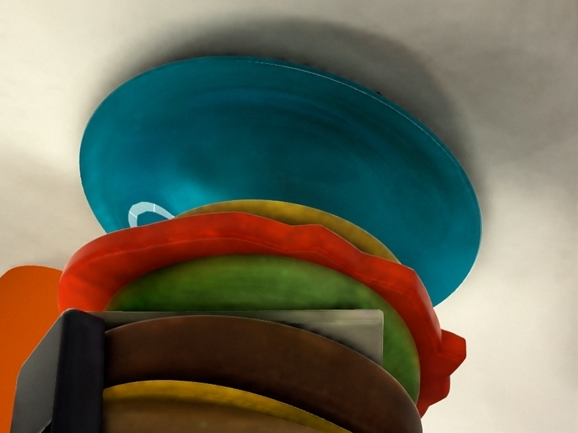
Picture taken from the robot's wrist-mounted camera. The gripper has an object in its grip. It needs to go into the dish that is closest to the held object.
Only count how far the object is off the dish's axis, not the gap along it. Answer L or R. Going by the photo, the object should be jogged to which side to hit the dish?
L
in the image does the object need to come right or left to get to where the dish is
left
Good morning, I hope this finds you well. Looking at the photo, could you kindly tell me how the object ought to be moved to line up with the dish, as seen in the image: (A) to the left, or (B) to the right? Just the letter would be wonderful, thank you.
A
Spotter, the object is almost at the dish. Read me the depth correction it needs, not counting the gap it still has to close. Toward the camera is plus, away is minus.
-5.4 mm
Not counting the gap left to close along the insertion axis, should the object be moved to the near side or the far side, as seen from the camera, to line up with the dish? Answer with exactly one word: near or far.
far
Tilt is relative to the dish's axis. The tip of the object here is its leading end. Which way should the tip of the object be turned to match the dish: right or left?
Right
